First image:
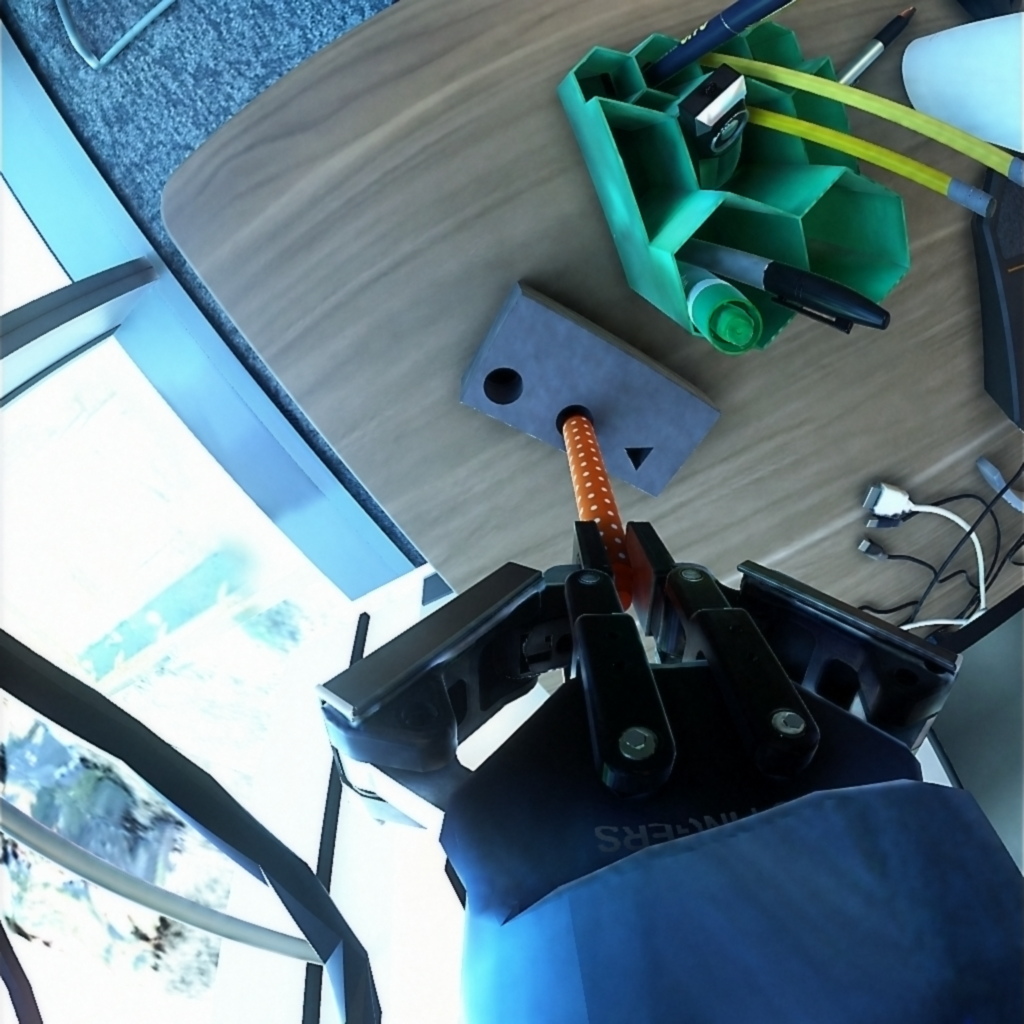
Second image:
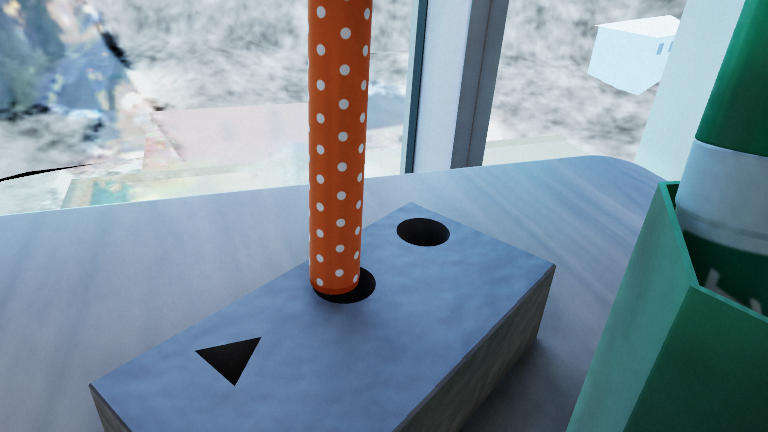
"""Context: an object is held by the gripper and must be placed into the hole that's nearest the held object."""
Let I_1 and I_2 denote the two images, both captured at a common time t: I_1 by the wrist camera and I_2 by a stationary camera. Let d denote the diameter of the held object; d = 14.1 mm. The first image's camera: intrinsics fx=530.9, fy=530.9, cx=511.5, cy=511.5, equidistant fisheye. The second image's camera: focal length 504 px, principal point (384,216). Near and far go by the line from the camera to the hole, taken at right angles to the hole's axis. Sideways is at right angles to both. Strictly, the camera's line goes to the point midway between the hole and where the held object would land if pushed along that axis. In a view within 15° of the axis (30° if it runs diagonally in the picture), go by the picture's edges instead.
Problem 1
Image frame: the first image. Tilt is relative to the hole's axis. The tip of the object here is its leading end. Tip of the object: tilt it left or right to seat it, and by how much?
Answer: Left by 3°
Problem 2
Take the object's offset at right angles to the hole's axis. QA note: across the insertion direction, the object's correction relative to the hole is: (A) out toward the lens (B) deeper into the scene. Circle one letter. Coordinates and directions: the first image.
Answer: A
